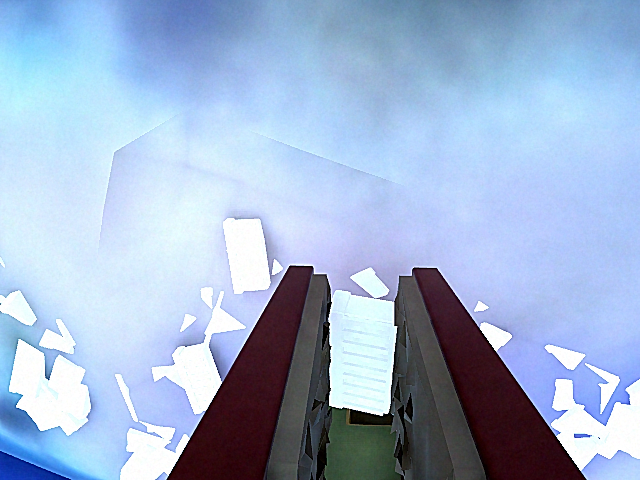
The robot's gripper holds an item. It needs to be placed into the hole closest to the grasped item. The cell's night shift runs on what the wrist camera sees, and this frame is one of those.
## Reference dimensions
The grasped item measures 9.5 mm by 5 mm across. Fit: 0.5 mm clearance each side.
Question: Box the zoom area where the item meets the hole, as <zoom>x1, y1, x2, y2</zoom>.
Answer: <zoom>210, 170, 520, 480</zoom>
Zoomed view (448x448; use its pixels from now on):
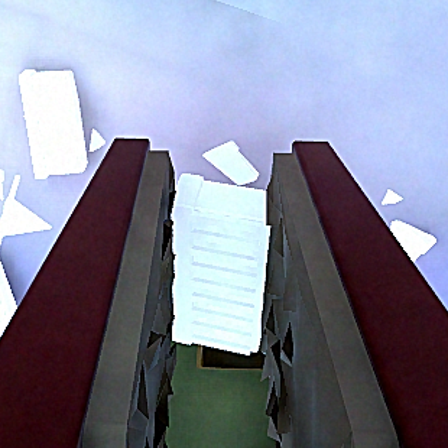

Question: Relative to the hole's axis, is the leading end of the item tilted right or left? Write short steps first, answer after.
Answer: Leading end at (218, 332)
20 mm back along its center line: (223, 199)
If it were straight, that would be at (215, 164)
The difference has a component of 7.9 px right
At about 10.11 px/mm, that's 7.9 / 10.11 = 0.8 mm
Its back end leans asin(0.8 / 20) = 2° that way, so its leading end points left
So: Left

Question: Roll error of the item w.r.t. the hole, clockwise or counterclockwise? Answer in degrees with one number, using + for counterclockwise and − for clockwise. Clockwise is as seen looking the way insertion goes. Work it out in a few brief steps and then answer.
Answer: Across its leading end, its midline runs from (176, 323) to (260, 342)
Matched to the hole, that would run from (175, 330) to (261, 335)
So it's rolled about 11° clockwise
So: -11

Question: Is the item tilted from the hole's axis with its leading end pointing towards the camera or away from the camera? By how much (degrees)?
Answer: Away, 19°

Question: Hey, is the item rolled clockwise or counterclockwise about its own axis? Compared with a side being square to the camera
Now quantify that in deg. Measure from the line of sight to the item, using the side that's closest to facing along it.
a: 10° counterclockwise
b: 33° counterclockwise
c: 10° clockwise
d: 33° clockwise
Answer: c

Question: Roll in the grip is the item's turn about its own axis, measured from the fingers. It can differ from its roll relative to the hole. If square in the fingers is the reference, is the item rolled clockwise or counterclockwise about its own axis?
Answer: Clockwise

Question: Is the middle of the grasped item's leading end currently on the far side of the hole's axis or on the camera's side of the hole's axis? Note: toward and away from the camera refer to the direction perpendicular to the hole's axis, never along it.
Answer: Camera's side

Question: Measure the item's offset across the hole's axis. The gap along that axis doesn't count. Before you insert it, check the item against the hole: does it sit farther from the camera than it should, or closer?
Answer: Closer

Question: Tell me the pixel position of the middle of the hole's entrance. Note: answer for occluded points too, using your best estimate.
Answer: (242, 353)

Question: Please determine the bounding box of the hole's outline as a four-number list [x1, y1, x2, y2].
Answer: [200, 338, 286, 369]

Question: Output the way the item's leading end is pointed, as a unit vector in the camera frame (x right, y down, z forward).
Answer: [0.02, 0.82, 0.57]

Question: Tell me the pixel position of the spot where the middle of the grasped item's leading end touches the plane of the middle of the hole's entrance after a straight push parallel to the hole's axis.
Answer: (218, 398)
